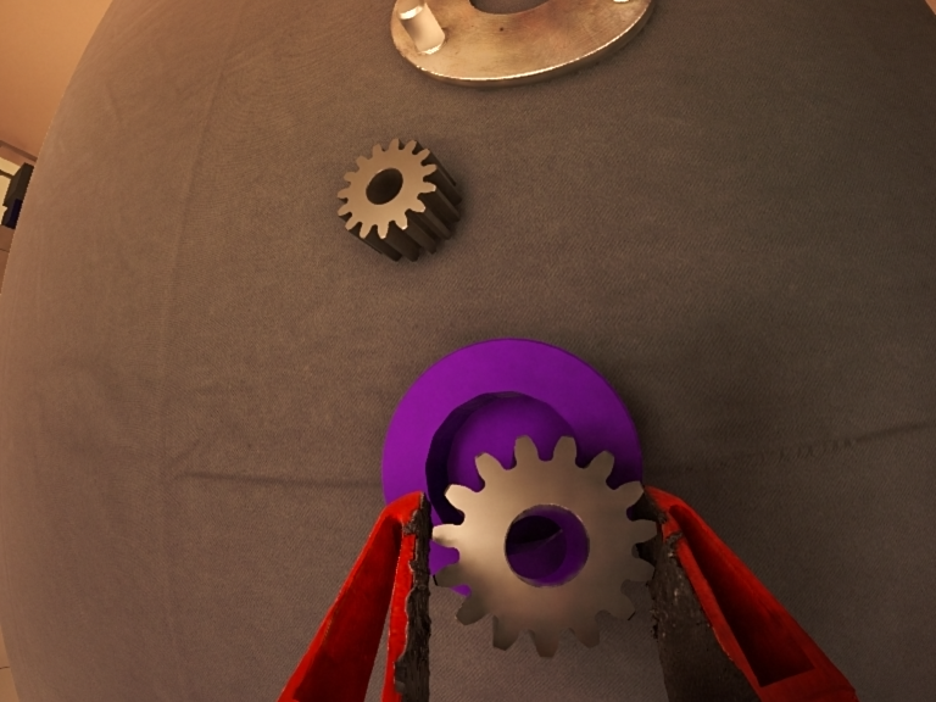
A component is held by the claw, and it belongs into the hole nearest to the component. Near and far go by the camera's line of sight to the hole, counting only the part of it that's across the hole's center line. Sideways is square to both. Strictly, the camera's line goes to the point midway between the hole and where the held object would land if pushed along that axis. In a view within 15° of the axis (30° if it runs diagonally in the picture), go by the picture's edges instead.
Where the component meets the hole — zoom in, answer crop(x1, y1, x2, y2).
crop(340, 252, 790, 702)
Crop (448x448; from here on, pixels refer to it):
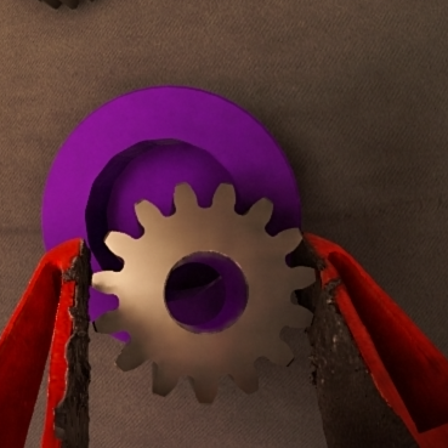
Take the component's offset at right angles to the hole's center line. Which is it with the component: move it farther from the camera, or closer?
Move it farther from the camera, 1.3 mm.
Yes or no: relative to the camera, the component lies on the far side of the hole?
No
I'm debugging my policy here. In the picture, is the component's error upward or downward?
Downward
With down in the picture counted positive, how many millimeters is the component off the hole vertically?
19.8 mm
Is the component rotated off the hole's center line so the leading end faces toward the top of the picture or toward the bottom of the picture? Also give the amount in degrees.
Down, 3 degrees
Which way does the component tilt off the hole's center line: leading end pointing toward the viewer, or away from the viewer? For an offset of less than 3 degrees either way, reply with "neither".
Away
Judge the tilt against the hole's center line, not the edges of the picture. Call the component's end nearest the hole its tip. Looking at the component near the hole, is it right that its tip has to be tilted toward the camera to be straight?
Yes
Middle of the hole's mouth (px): x=161, y=220
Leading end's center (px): x=194, y=293
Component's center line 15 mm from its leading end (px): x=200, y=293
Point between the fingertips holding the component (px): x=196, y=264
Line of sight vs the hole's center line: 16 degrees
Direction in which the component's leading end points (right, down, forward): [0.05, 0.40, 0.91]
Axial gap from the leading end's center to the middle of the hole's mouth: 10.5 mm
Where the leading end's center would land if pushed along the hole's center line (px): x=202, y=285
